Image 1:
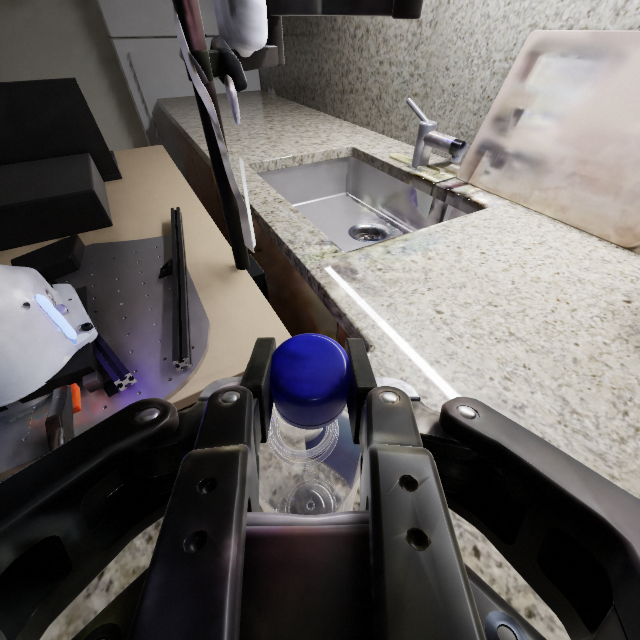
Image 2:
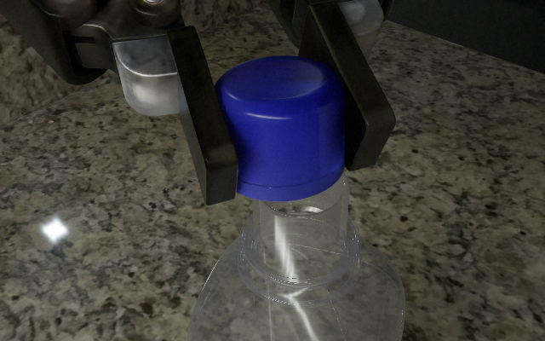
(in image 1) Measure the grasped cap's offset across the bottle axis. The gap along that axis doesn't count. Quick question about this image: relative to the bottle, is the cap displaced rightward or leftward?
It's displaced rightward.
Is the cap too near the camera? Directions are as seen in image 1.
Yes
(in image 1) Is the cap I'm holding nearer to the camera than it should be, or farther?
It's nearer than it should be.
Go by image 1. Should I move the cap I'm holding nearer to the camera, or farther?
I should move it farther.
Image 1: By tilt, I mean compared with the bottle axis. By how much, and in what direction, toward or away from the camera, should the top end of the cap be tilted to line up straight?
5.2° away from the camera
